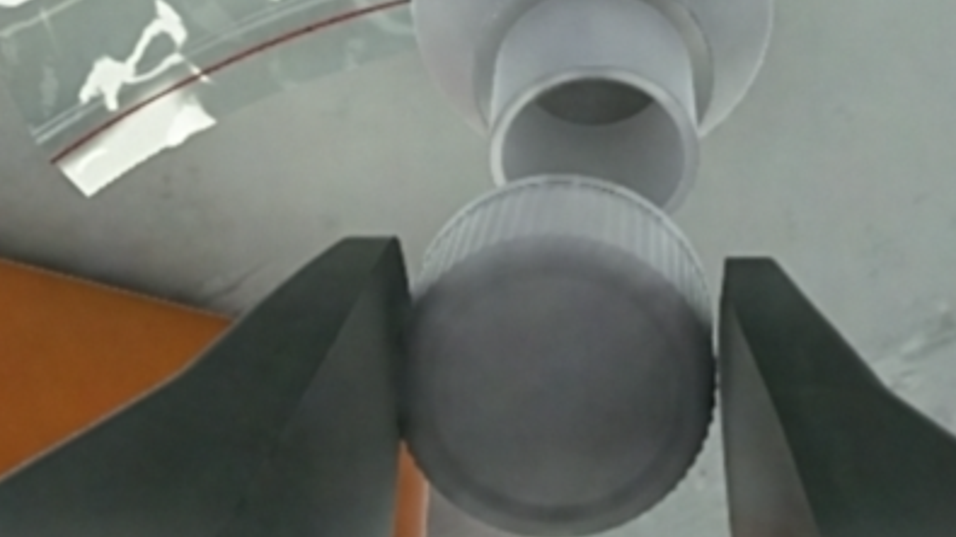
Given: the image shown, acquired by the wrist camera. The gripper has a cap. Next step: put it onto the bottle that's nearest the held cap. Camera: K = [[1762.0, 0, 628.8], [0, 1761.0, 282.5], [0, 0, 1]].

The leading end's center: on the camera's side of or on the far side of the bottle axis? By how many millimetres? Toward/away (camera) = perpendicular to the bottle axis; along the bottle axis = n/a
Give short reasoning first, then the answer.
Leading end at (561, 319), bottle at (593, 159)
Gap along the axis ≈ 30.4 mm
Pushed straight on, it lands at (565, 156)
Its miss has a component of 2.4 px towards the camera
Scale that way ≈ 8.02 px/mm
Offset = 2.4 / 8.02 = 0.3 mm
=> camera's side, 0.3 mm
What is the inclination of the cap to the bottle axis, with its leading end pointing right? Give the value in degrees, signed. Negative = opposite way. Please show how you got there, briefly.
Leading end at (561, 319)
20 mm back along its center line: (553, 394)
If it were straight, that would be at (558, 457)
The difference has a component of 6.0 px left
At about 11.98 px/mm, that's 6.0 / 11.98 = 0.5 mm
Its rear end leans asin(0.5 / 20) = 1° that way, so its leading end points right
=> +1
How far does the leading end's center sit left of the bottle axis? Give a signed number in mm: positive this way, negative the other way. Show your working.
Leading end at (561, 319), bottle at (593, 159)
Gap along the axis ≈ 30.4 mm
Pushed straight on, it lands at (565, 156)
Its miss has a component of 28.1 px left
Scale that way ≈ 9.26 px/mm
Offset = 28.1 / 9.26 = 3.0 mm
=> +3.0
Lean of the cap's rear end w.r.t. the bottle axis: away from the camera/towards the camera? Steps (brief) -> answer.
If it were straight, the cap would be seen about 35° from end-on
It's seen about 18° from end-on
Its rear end leans 35 - 18 = 17° towards the camera, so its leading end points away from the camera
=> towards
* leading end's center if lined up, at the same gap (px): (594, 322)
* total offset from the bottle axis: 3.0 mm
